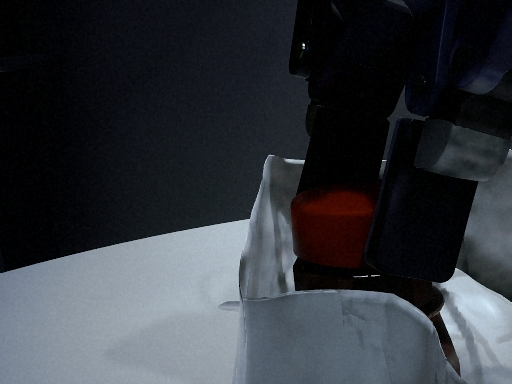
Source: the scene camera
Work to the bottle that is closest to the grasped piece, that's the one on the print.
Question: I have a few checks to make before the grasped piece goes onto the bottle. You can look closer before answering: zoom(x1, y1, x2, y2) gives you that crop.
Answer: zoom(200, 84, 500, 384)
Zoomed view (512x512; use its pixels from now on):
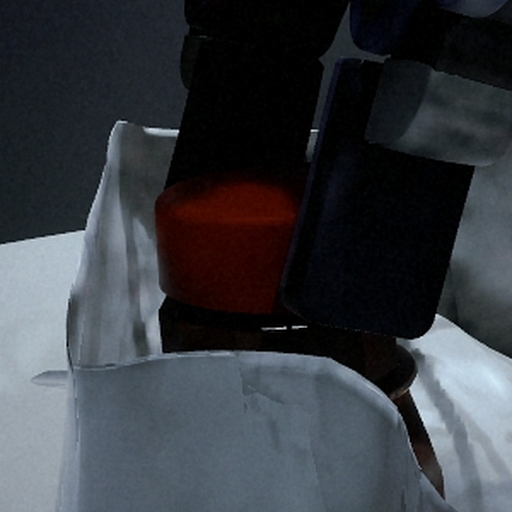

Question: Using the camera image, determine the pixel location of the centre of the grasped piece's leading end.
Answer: [295, 274]

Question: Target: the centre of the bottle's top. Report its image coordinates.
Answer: [275, 295]

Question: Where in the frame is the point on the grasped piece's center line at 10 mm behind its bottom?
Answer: [291, 213]

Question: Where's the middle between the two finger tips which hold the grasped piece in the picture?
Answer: [269, 301]

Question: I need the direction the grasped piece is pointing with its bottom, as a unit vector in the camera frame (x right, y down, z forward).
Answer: [0.08, 0.98, 0.18]

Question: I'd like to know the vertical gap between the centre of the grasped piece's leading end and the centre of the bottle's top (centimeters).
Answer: 0.28 cm

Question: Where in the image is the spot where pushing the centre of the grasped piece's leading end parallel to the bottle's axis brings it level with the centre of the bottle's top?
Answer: [296, 291]

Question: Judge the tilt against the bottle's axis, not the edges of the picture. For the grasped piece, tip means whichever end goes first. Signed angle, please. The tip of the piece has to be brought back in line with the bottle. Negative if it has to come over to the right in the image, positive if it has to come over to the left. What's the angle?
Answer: -2°

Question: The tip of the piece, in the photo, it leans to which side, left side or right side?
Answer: left

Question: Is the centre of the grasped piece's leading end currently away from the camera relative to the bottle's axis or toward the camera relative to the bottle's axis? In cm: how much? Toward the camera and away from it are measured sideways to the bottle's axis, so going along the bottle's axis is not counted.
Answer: Away, 0.15 cm

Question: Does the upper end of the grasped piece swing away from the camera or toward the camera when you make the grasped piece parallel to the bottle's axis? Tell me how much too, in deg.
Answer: Toward, 1°
